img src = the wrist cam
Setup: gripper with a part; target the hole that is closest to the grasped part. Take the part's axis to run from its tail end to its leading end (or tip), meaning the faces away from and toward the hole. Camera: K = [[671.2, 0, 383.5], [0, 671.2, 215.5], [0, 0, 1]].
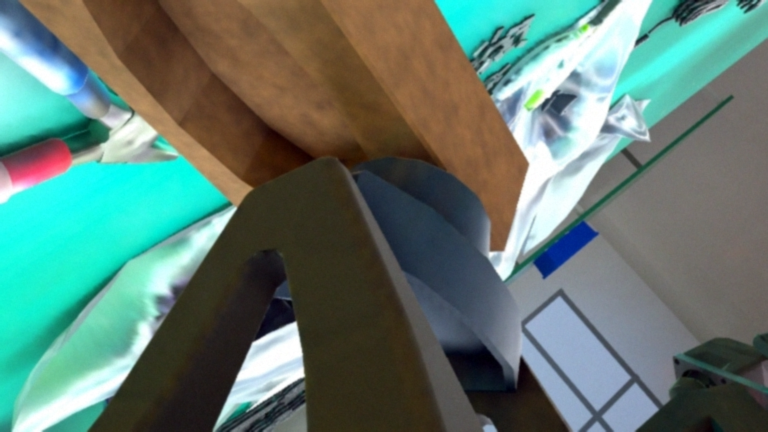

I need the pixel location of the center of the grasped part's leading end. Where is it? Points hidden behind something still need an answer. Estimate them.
[417, 202]

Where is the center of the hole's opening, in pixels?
[243, 109]

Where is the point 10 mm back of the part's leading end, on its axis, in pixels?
[405, 254]

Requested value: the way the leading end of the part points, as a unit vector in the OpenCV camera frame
[0.21, -0.83, 0.51]

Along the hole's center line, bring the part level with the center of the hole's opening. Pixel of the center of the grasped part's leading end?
[421, 191]

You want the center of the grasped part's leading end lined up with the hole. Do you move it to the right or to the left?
Left

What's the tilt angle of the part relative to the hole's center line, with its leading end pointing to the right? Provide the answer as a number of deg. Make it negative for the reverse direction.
-6.8
